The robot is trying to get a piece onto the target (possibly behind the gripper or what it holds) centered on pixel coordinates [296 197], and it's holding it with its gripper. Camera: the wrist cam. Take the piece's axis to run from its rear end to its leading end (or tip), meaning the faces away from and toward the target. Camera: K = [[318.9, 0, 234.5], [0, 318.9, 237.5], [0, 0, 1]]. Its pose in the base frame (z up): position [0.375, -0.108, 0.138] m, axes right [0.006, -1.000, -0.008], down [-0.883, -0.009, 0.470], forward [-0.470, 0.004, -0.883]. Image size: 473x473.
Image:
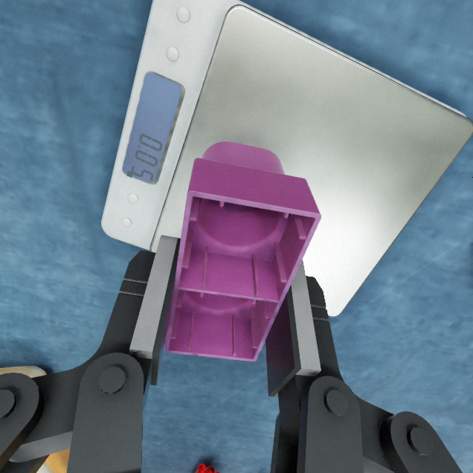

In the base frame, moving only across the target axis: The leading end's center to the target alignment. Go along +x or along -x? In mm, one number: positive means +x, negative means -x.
4.7
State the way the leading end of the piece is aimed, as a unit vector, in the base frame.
[0.16, 0.03, -0.99]
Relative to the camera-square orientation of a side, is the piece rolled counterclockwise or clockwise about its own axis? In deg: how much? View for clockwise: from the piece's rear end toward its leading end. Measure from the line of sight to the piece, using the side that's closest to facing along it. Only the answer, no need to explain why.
12° clockwise
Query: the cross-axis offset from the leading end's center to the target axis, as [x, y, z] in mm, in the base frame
[4.7, -26.9, 0.0]
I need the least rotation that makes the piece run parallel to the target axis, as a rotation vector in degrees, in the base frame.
[-1, 9, 0]
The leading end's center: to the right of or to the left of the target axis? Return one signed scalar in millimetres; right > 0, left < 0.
-27.3
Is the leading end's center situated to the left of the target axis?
yes
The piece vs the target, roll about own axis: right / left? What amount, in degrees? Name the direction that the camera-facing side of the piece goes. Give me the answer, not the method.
10° left
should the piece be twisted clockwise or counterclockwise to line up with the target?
clockwise
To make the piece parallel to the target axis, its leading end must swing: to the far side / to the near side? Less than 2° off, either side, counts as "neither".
far side
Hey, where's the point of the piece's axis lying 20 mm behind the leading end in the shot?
(229, 254)
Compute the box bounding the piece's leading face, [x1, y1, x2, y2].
[182, 135, 289, 280]
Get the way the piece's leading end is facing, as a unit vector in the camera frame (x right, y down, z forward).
[-0.02, -0.61, 0.79]
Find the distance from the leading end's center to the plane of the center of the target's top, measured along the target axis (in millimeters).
12.2
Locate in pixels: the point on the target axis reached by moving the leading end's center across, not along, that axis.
(302, 208)
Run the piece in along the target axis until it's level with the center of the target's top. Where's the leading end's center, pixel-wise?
(229, 207)
